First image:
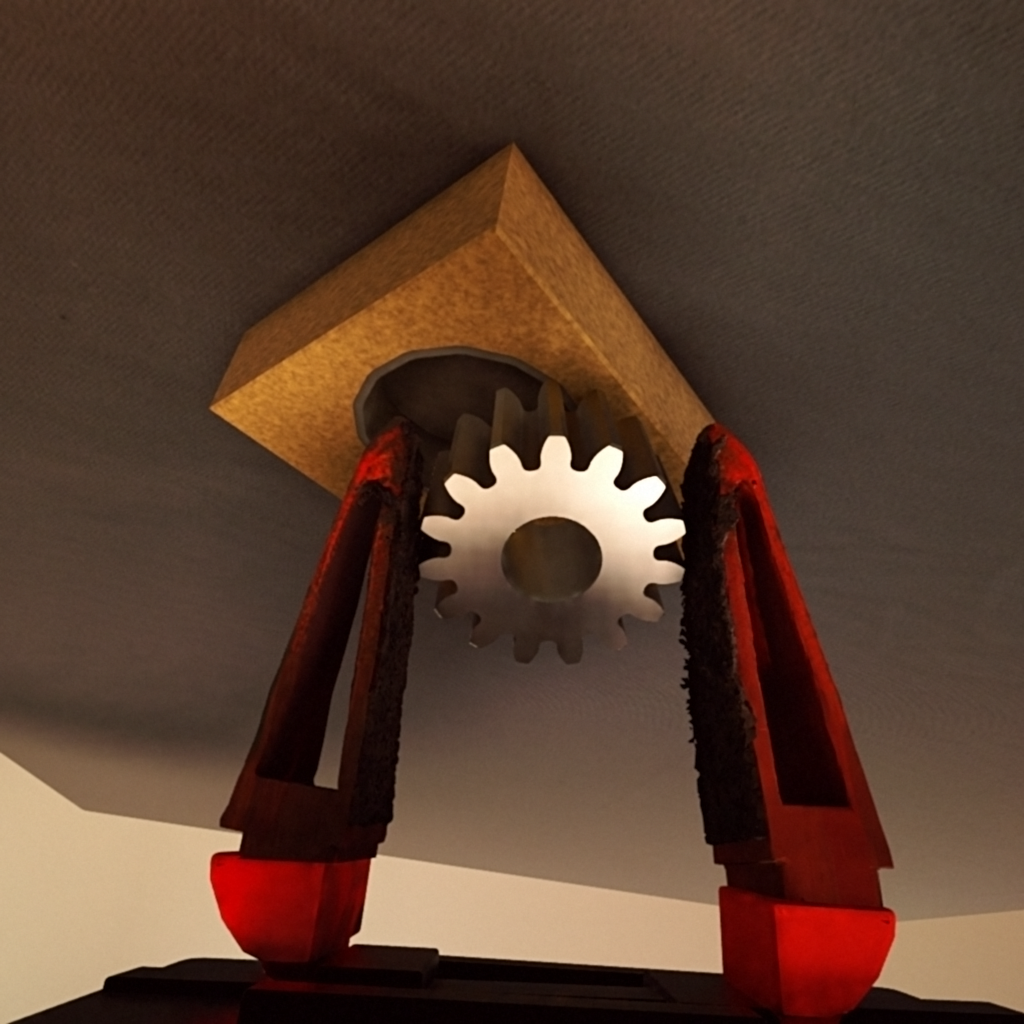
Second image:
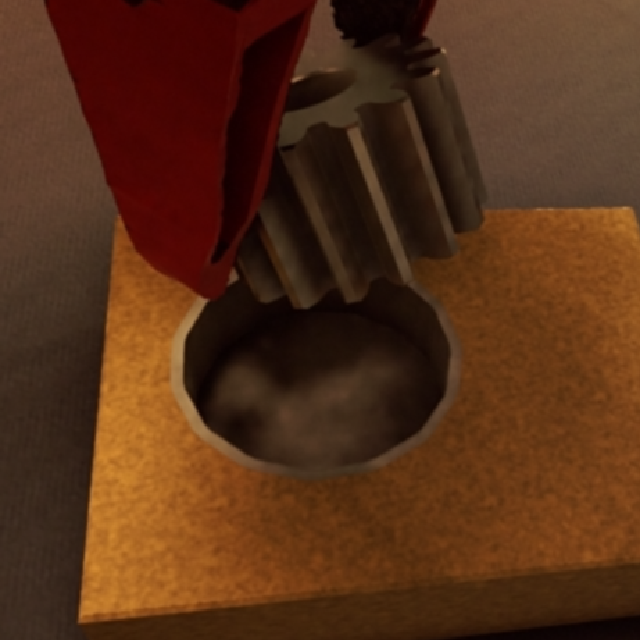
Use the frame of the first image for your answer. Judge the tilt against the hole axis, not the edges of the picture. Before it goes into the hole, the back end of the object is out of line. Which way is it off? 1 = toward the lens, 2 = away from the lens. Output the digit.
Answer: 1
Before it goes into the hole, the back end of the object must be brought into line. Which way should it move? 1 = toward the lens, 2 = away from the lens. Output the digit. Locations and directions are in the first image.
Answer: 2
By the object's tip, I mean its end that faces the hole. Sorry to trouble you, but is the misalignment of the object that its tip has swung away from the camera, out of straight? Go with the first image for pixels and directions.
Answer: Yes
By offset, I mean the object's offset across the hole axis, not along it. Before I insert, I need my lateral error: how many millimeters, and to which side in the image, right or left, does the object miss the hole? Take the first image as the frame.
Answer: 16.2 mm, right
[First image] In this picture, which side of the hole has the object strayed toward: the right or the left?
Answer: It has strayed toward the right.
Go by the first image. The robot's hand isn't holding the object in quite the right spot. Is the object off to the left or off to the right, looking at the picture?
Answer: It's off to the right.
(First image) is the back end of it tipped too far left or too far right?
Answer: right
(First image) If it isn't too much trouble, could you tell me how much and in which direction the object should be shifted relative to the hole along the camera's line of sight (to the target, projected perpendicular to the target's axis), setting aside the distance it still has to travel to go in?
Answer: 3.5 mm away from the camera
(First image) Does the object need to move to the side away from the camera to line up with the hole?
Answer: Yes
